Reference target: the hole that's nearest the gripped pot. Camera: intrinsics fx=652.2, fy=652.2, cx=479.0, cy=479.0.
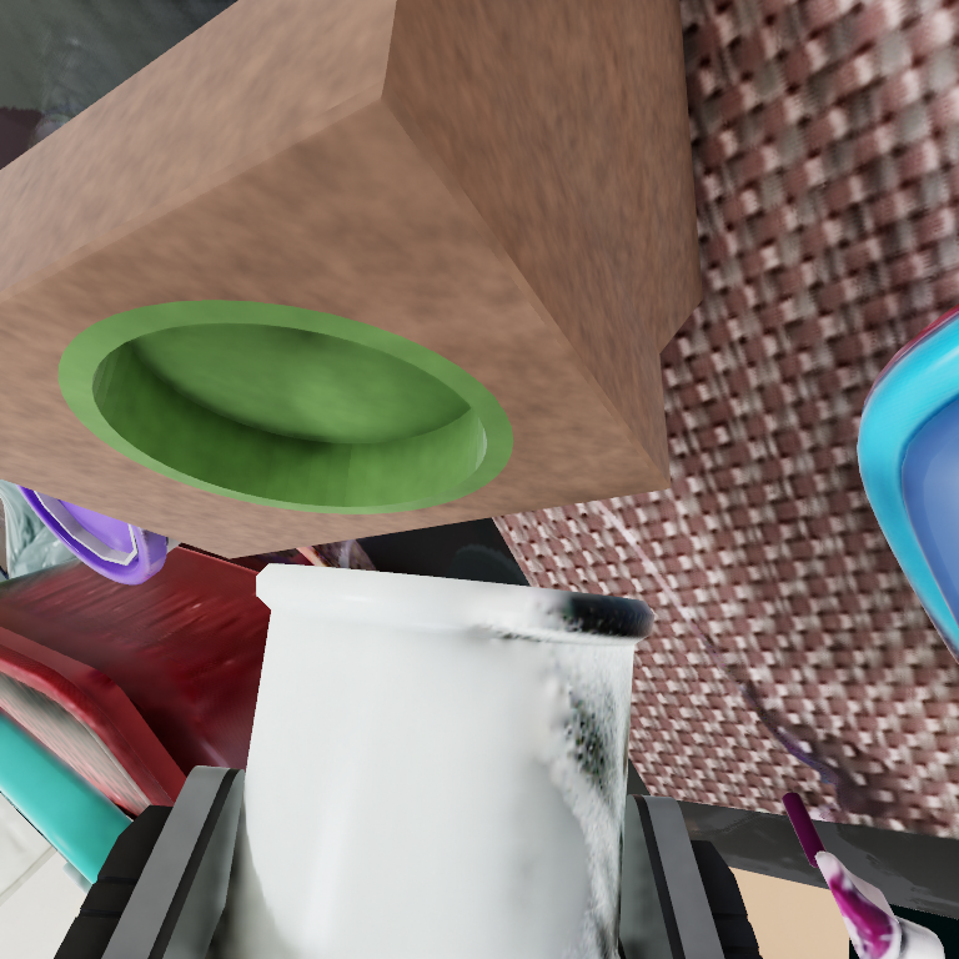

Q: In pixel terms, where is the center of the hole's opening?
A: [300, 438]
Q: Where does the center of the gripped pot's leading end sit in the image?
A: [457, 583]
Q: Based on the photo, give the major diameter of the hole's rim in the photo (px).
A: 399 px
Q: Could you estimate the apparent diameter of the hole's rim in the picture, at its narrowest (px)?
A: 172 px
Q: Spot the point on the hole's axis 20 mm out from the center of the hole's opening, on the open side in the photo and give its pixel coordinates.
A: [283, 544]
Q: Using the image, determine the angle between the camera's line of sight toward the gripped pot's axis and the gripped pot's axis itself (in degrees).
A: 89°
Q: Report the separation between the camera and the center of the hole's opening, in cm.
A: 12.2 cm
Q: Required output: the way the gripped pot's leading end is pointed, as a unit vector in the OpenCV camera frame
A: [0.10, -0.98, 0.18]
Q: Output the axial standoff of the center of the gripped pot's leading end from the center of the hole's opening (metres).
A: 0.0245 m
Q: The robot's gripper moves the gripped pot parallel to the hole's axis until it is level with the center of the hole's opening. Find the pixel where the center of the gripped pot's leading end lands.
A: [464, 454]
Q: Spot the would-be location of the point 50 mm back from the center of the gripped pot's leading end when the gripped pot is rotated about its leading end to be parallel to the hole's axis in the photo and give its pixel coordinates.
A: [438, 935]
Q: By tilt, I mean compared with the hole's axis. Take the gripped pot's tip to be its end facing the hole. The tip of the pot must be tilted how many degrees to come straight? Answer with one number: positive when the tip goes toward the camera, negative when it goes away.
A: -14°
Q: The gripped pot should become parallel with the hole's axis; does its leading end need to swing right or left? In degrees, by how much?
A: left, 1°
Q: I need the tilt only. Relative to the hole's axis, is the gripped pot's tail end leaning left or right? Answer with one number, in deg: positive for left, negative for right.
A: 1
